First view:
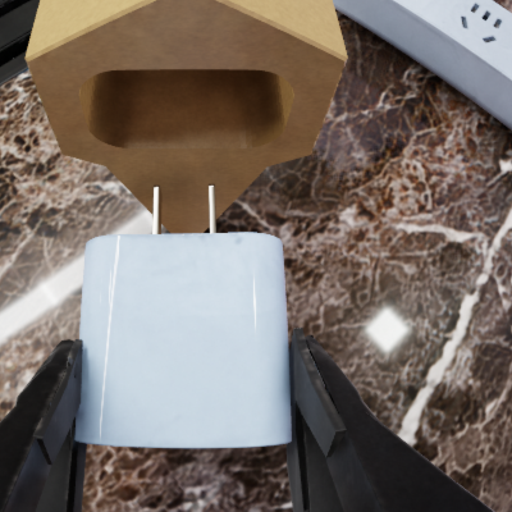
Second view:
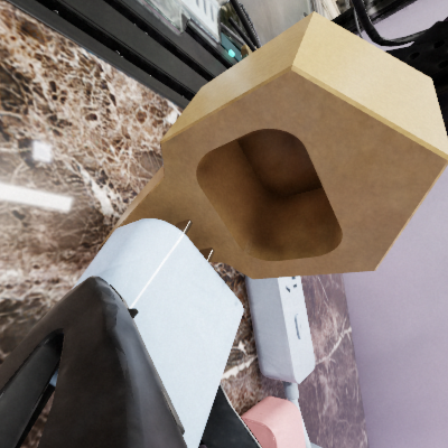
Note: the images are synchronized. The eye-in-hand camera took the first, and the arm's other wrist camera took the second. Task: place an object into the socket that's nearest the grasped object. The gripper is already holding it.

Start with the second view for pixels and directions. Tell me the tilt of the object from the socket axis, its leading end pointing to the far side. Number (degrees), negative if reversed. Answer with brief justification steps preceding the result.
Leading end at [195, 236]
30 mm back along its center line: [155, 314]
If it were straight, that would be at [158, 314]
The difference has a component of 1.5 px to the far side
At about 1.61 px/mm, that's 1.5 / 1.61 = 0.9 mm
Its back end leans asin(0.9 / 30) = 2° that way, so its leading end points to the near side
=> -2

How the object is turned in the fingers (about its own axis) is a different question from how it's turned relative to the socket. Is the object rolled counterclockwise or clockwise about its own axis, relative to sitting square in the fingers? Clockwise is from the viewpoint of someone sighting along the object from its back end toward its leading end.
Counterclockwise

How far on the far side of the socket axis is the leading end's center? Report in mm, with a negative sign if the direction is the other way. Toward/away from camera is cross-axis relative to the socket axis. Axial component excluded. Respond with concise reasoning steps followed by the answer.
The second view: leading end at [195, 236], socket at [266, 206]
The first view: leading end at [184, 188], socket at [186, 113]
Let g be the gap along the axis, d the offset away from the second view's camera, and s the offset to the right in the second view
s ≈ -15.4 mm
In the second view it looks 13.3 mm out along the axis: 0.64 g + 0.76 d + 0.1 s = 13.3
In the first view it looks -0.4 mm across the axis (right is positive): 0.74 d + 0.68 s = -0.4
Solving: g = 7.0 mm, d = 13.6 mm
=> 13.6

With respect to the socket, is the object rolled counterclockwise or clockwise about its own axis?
Counterclockwise

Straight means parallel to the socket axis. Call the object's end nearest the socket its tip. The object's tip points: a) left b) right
b

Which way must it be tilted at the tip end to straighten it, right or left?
left
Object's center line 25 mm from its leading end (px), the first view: [184, 292]
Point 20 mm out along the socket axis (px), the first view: [186, 200]
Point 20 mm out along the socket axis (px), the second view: [249, 259]
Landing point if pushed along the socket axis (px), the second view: [202, 221]
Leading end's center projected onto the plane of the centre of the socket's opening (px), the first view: [184, 162]
